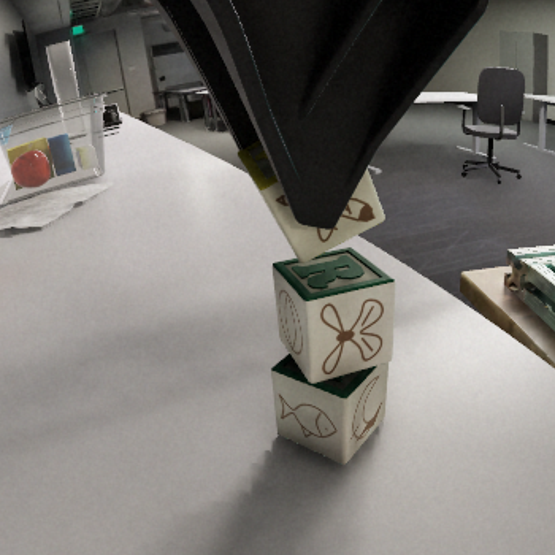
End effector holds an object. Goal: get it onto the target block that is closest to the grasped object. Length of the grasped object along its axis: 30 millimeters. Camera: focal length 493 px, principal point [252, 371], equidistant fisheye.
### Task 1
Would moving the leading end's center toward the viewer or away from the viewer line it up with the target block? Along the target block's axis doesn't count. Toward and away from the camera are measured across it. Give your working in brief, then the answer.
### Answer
Leading end at [327, 219], target block at [331, 269]
Gap along the axis ≈ 11.8 mm
Pushed straight on, it lands at [329, 252]
Its miss has a component of 16.8 px away from the viewer
Scale that way ≈ 1.24 px/mm
Offset = 16.8 / 1.24 = 13.5 mm
So: toward
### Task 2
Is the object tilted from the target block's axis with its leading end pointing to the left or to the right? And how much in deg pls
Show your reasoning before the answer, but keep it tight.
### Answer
Leading end at [327, 219]
10 mm back along its center line: [316, 196]
If it were straight, that would be at [325, 190]
The difference has a component of 9.5 px to the left
At about 3.18 px/mm, that's 9.5 / 3.18 = 3.0 mm
Its back end leans asin(3.0 / 10) = 17° that way, so its leading end points to the right
So: 17° right
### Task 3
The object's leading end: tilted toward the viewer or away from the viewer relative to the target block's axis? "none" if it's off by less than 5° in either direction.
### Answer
away
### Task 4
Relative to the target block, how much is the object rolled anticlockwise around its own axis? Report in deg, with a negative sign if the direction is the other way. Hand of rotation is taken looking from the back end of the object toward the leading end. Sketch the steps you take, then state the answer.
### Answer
Across its leading end, its midline runs from [287, 241] to [367, 199]
Matched to the target block, that would run from [289, 243] to [365, 196]
So it's rolled about 6° clockwise
So: -6
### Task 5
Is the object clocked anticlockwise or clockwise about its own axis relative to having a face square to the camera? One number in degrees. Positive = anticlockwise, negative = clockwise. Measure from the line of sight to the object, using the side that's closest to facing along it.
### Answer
+7
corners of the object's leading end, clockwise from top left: [274, 219], [349, 180], [387, 221], [301, 266]
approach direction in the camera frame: [0.11, 0.80, 0.58]
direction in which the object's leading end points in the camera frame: [0.43, 0.53, 0.73]
